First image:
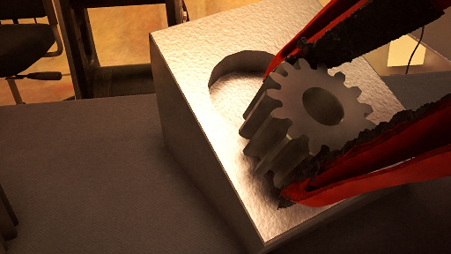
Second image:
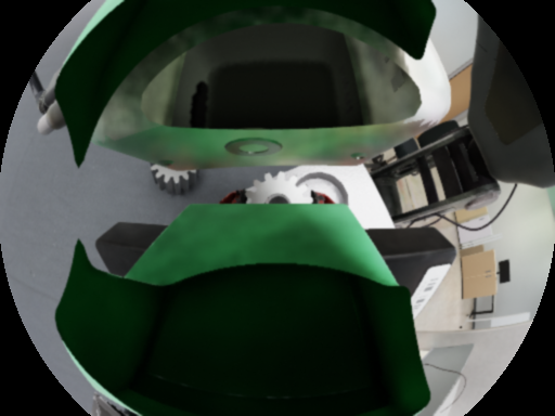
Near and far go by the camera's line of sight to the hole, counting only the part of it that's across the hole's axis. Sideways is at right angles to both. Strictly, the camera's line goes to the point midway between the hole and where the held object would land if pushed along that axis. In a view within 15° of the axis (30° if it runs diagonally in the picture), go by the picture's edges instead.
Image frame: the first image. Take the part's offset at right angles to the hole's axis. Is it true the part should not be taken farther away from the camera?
No

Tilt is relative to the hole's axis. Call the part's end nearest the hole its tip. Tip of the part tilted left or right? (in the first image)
Left

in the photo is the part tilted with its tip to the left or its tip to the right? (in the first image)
left

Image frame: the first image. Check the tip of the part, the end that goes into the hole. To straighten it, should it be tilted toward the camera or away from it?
Away from it

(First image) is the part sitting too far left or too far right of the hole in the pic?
too far right
